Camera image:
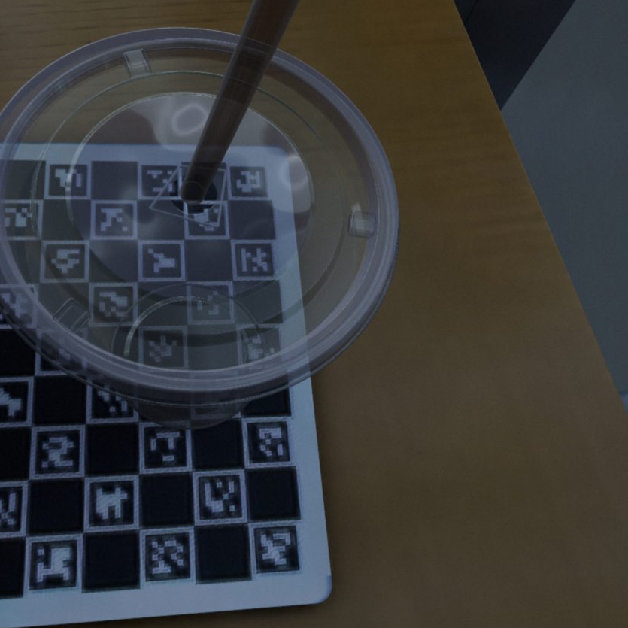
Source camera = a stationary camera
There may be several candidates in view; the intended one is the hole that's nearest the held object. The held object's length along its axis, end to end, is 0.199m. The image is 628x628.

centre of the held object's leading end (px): [192, 193]
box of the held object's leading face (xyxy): [179, 181, 204, 205]
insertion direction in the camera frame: [-0.12, 0.37, 0.92]
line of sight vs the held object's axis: 27 deg
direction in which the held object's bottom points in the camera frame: [-0.27, 0.21, 0.94]
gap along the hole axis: 1.3 mm
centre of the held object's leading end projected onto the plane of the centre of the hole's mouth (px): [191, 196]
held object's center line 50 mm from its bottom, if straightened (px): [202, 15]

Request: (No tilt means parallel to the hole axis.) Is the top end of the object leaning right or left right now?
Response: Right

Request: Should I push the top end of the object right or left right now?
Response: Left

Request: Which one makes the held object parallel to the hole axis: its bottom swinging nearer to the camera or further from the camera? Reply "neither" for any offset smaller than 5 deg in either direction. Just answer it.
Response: nearer
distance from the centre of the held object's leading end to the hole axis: 0.2 mm
